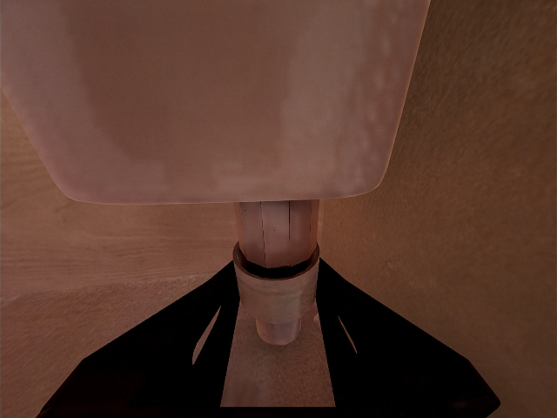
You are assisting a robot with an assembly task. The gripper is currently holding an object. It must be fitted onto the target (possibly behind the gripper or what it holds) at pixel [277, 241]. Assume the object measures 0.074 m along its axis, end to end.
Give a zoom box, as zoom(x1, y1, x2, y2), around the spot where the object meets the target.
zoom(150, 200, 340, 390)
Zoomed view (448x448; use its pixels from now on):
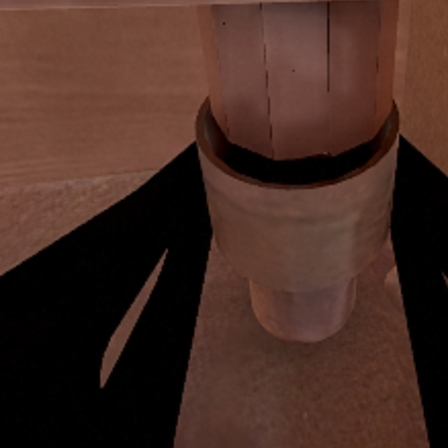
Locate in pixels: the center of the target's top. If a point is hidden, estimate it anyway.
(301, 98)
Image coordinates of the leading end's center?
(297, 110)
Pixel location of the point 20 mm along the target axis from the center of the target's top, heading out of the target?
(304, 165)
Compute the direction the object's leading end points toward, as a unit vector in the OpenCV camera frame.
[-0.02, -0.89, -0.46]
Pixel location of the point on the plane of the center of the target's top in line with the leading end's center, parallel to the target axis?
(297, 103)
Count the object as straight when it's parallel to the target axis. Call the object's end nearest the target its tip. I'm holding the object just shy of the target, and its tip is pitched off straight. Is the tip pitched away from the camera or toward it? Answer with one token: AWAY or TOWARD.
TOWARD
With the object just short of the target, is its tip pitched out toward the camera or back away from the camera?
Out toward the camera
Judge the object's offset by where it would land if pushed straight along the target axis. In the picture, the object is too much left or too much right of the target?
Too much left
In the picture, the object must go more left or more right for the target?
More right
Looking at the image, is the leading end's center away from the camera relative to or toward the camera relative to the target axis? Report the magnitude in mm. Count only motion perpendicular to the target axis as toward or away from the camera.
toward, 1.8 mm
